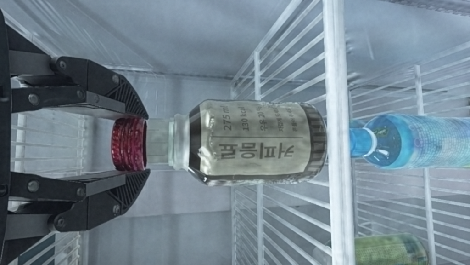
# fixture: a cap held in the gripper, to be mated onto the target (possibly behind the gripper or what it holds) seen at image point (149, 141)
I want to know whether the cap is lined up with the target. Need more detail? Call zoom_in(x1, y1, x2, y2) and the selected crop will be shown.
zoom_in(90, 90, 190, 190)
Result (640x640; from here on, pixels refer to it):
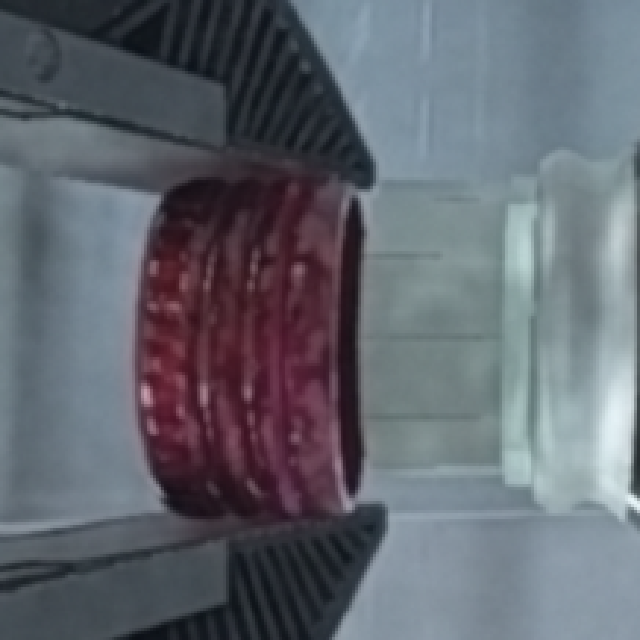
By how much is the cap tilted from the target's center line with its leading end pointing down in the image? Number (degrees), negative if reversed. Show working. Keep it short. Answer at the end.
Leading end at (357, 346)
10 mm back along its center line: (262, 347)
If it were straight, that would be at (262, 346)
The difference has a component of 1.3 px down in the image
At about 8.96 px/mm, that's 1.3 / 8.96 = 0.1 mm
Its rear end leans asin(0.1 / 10) = 1° that way, so its leading end points up in the image
Final answer: -1
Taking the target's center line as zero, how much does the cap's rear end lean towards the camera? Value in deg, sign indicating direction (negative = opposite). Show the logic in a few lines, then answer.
Leading end at (357, 346)
10 mm back along its center line: (262, 347)
If it were straight, that would be at (262, 346)
The difference has a component of 0.4 px closer to the camera
At about 1.73 px/mm, that's 0.4 / 1.73 = 0.2 mm
Its rear end leans asin(0.2 / 10) = 1° that way, so its leading end points farther from the camera
Final answer: +1
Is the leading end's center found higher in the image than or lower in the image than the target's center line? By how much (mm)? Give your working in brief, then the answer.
Leading end at (357, 346), target at (378, 328)
Gap along the axis ≈ 2.6 mm
Pushed straight on, it lands at (381, 346)
Its miss has a component of 17.7 px down in the image
Scale that way ≈ 8.88 px/mm
Offset = 17.7 / 8.88 = 2.0 mm
Final answer: lower, 2.0 mm
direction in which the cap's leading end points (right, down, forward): [0.97, 0.00, 0.26]
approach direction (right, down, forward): [0.97, 0.01, 0.24]
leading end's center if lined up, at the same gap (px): (353, 328)
